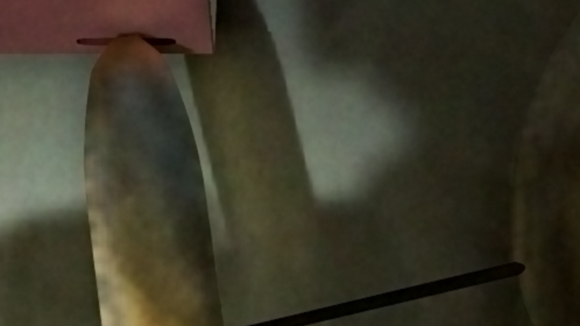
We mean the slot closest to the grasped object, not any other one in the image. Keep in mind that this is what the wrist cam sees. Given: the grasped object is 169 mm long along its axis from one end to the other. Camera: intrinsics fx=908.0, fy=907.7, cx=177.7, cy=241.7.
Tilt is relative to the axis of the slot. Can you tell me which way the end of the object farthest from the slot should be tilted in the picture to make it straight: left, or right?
Left

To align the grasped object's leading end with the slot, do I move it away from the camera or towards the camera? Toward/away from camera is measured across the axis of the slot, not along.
Away

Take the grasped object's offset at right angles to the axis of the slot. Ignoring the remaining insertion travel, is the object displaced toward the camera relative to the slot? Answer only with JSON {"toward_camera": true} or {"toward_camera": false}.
{"toward_camera": true}

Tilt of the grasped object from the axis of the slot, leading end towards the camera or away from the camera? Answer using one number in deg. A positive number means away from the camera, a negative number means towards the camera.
-11

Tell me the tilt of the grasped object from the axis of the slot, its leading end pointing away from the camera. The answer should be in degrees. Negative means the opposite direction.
-11
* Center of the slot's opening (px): (126, 41)
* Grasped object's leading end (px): (125, 37)
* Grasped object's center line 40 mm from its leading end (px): (156, 296)
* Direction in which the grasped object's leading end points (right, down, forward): [-0.12, -0.99, 0.12]
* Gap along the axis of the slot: 1 mm
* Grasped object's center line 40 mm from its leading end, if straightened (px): (106, 288)
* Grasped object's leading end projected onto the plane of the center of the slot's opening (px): (126, 31)
